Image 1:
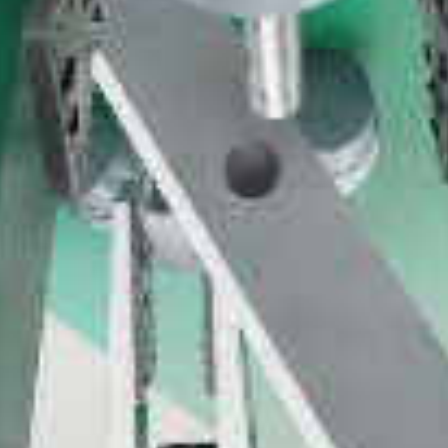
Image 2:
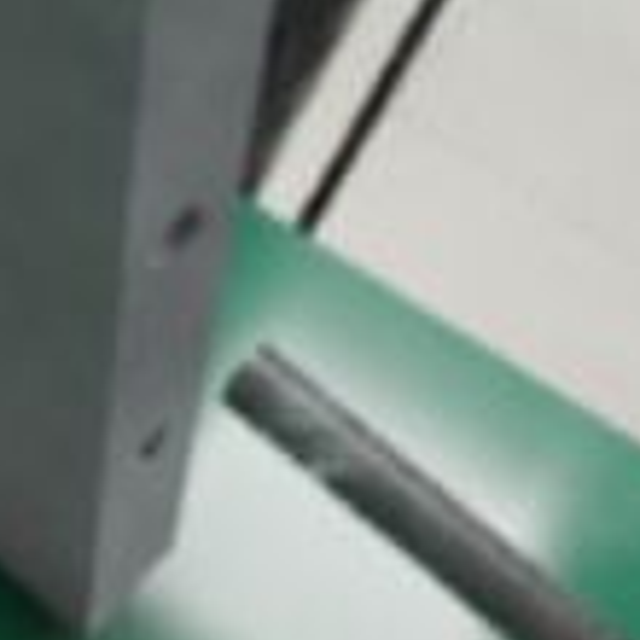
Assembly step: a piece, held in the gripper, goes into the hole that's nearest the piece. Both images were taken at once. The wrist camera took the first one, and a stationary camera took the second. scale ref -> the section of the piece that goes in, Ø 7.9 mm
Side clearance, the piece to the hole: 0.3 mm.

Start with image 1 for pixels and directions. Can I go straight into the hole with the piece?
Not yet. Shift the piece 5.0 mm left and 4.9 mm to the near side. Then push it straight in.
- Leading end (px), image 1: (275, 91)
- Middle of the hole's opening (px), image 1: (252, 169)
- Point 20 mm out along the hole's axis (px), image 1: (243, 117)
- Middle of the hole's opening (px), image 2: (179, 234)
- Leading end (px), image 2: (245, 373)
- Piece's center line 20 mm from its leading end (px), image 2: (396, 498)
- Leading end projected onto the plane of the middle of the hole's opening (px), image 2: (136, 285)
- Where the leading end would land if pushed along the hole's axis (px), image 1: (280, 130)
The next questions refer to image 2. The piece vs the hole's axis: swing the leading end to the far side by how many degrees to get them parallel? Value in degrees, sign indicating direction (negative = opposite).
-1
